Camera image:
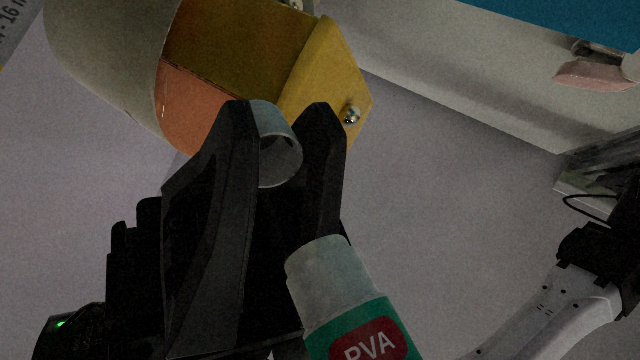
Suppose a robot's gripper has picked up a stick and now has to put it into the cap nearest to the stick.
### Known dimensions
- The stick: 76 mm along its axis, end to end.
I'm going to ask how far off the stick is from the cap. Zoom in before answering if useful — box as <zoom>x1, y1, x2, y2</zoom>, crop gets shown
<zoom>140, 20, 480, 360</zoom>
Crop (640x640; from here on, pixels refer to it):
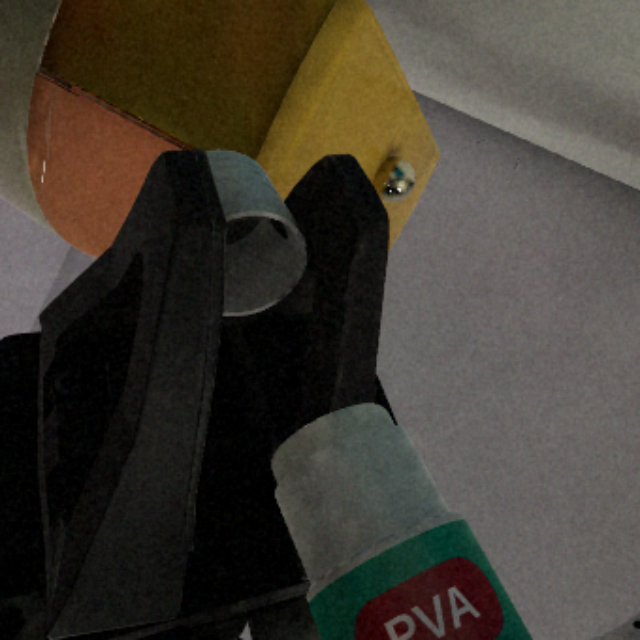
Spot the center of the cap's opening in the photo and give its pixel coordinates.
(246, 266)
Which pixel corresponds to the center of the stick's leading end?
(328, 435)
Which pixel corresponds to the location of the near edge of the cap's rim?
(225, 221)
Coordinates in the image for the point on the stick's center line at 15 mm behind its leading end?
(384, 553)
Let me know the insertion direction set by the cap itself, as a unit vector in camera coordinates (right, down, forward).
[-0.37, -0.61, 0.70]
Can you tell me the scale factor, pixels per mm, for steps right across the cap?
6.7
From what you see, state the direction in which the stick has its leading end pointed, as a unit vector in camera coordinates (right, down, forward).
[-0.42, -0.76, 0.49]
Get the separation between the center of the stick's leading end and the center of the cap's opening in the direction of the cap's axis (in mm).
30.2
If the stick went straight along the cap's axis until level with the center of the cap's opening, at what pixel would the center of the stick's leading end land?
(259, 288)
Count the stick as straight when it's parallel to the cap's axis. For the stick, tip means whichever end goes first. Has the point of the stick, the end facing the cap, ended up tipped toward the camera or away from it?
Toward the camera
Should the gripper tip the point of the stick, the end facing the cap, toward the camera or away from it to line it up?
Away from it
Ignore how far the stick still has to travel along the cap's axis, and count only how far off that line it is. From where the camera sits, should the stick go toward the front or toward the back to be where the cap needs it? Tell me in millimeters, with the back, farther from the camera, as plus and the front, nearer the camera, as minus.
-5.1 mm
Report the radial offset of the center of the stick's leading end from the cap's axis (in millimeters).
5.1
